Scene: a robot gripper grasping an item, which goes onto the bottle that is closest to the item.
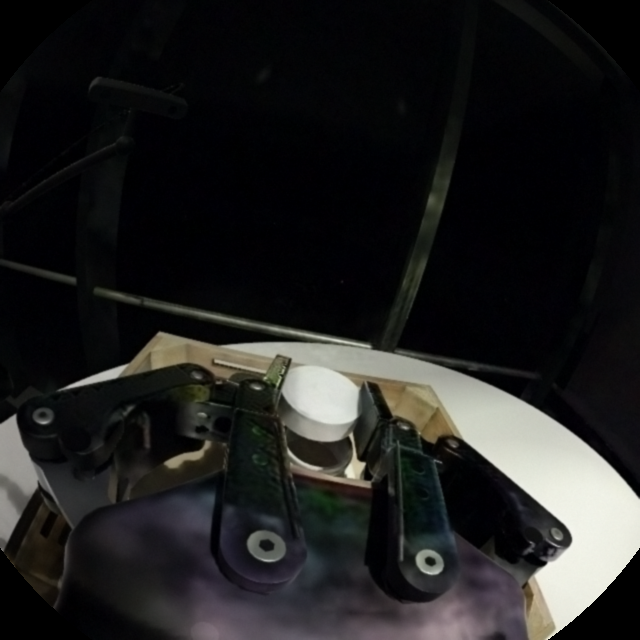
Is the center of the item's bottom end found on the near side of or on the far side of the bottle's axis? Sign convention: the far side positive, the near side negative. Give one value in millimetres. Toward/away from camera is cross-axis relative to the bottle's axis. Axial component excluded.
8
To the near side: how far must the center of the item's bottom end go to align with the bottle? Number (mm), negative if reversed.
8
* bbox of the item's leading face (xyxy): [274, 382, 356, 442]
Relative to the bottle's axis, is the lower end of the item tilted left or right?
left
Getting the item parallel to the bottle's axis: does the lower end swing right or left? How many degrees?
right, 1.7°
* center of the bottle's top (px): (317, 439)
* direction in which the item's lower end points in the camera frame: [-0.28, 0.88, 0.39]
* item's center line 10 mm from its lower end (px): (322, 393)
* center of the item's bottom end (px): (316, 409)
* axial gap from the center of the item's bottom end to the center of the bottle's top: 11 mm
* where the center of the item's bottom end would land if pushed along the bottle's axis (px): (310, 425)
